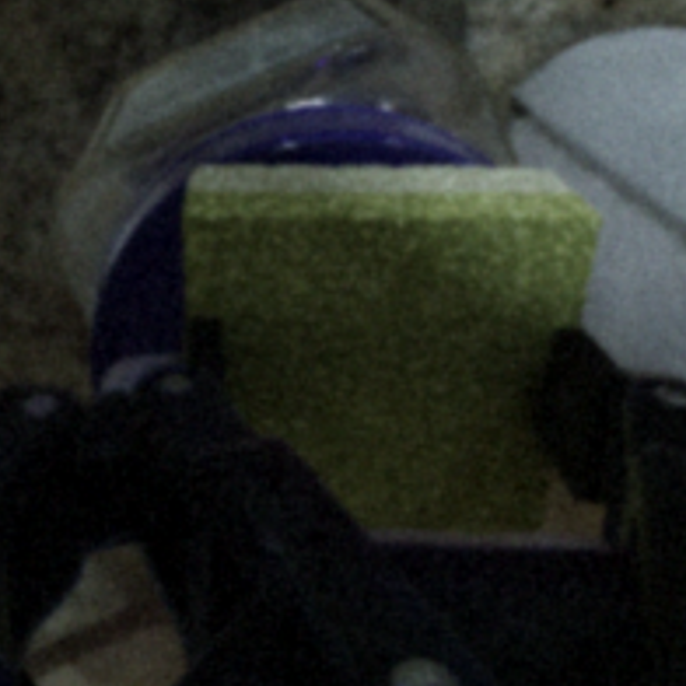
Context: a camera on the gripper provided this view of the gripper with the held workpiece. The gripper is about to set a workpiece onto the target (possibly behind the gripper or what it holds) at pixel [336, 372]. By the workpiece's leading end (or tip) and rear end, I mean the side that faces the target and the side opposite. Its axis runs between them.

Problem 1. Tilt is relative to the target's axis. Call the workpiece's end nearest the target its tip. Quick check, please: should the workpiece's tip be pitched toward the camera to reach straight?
No
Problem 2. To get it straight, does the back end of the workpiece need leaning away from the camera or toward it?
Toward the camera
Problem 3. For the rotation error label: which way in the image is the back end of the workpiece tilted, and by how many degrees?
Left, 2°
